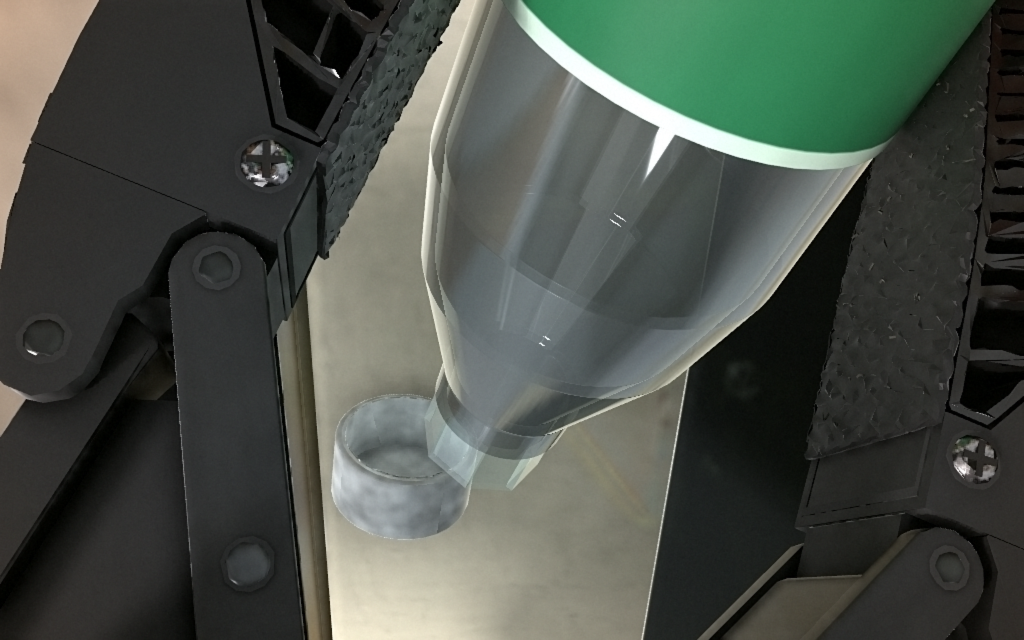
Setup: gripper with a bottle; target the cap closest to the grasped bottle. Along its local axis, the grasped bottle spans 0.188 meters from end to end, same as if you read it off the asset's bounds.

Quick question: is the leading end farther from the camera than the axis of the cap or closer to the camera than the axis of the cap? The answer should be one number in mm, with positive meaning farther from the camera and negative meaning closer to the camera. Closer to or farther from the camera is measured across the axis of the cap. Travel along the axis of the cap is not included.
-6.4
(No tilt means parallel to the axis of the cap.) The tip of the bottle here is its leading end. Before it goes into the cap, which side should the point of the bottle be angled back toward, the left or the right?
It should be angled back toward the right.
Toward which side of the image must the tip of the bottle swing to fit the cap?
Right
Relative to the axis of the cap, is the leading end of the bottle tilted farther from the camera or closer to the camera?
Farther
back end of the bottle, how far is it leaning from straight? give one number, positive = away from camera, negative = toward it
-12°
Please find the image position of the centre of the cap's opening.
(407, 436)
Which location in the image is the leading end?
(481, 441)
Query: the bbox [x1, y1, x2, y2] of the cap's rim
[345, 398, 469, 478]
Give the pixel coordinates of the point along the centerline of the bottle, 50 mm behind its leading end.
(575, 259)
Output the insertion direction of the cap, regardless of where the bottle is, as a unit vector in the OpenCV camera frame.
[-0.16, 0.83, 0.53]
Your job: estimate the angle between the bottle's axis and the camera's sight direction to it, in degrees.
40 deg
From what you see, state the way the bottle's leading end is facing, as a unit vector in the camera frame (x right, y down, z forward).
[-0.32, 0.66, 0.67]
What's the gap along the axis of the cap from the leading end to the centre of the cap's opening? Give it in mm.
6.8 mm
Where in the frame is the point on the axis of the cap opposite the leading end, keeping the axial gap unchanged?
(411, 409)
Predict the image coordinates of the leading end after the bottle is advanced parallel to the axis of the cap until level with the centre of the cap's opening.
(476, 467)
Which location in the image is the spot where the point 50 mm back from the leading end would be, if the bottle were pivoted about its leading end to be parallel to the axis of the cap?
(522, 211)
